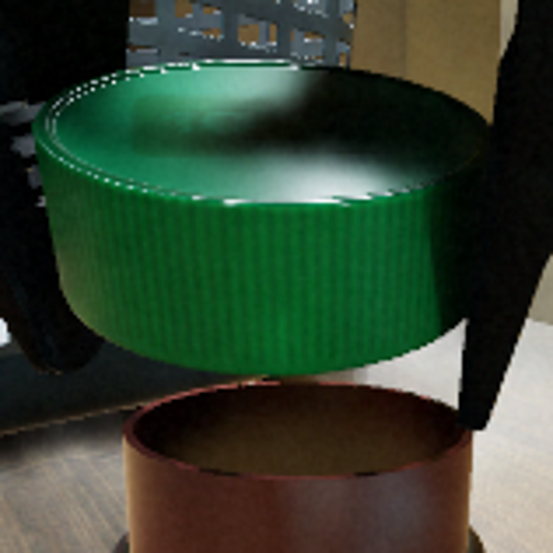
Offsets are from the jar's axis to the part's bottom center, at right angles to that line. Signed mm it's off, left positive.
4.0 mm
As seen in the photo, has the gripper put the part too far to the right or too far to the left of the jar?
It has put it too far to the left.
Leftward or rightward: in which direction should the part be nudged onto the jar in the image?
Rightward
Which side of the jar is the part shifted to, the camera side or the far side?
The far side, 3.8 mm.
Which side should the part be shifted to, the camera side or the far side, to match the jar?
The camera side, 3.8 mm.
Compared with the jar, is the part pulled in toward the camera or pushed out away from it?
Pushed out
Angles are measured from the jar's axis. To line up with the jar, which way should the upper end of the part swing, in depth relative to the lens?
Away from the lens
